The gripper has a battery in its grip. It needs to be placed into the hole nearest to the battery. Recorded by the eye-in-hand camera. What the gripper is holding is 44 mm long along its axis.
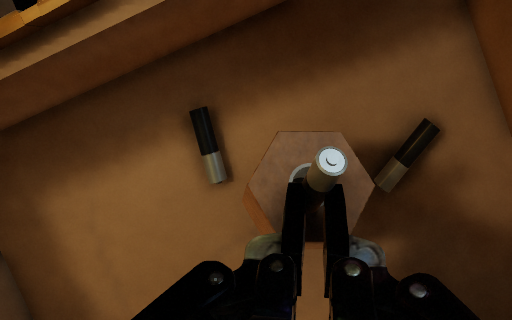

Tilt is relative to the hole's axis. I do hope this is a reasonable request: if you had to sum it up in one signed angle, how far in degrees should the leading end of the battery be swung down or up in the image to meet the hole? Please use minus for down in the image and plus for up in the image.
+9.0°
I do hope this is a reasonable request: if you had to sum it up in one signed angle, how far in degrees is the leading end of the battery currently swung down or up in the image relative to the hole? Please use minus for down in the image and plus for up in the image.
-9.0°
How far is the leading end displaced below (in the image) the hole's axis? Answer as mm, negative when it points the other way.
7
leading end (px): (306, 201)
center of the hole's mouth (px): (311, 185)
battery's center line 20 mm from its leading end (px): (317, 184)
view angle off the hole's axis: 15.2°
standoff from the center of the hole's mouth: 1 mm
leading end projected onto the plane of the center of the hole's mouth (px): (306, 201)
